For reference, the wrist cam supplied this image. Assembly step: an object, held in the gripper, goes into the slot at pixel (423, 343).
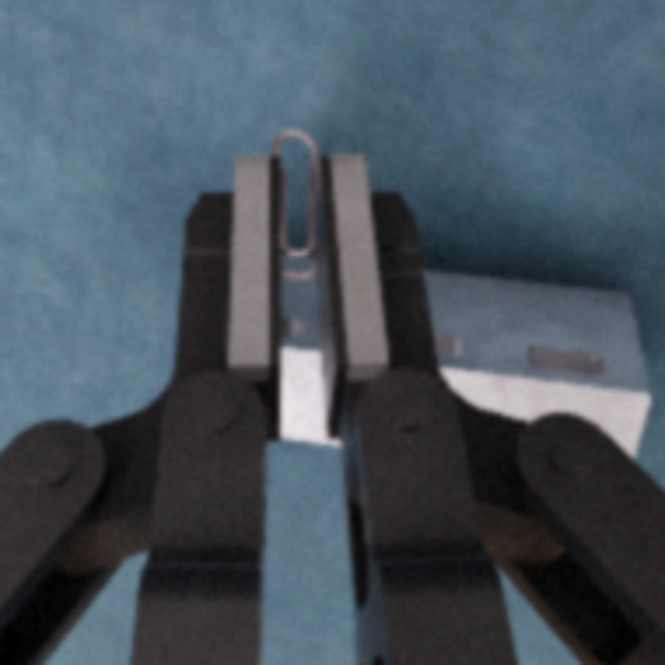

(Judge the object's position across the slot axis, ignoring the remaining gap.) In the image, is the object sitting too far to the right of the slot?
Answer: No
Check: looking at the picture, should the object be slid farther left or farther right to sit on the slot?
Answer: Farther right
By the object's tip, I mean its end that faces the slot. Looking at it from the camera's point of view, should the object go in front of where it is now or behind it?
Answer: behind
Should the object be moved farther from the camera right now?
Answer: Yes
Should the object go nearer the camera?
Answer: No
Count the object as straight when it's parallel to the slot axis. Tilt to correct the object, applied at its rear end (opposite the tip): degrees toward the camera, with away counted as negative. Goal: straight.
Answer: -4°
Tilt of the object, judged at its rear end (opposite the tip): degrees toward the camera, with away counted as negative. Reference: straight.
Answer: 4°
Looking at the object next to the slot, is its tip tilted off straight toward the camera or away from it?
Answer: Its tip is tilted off away from the camera.
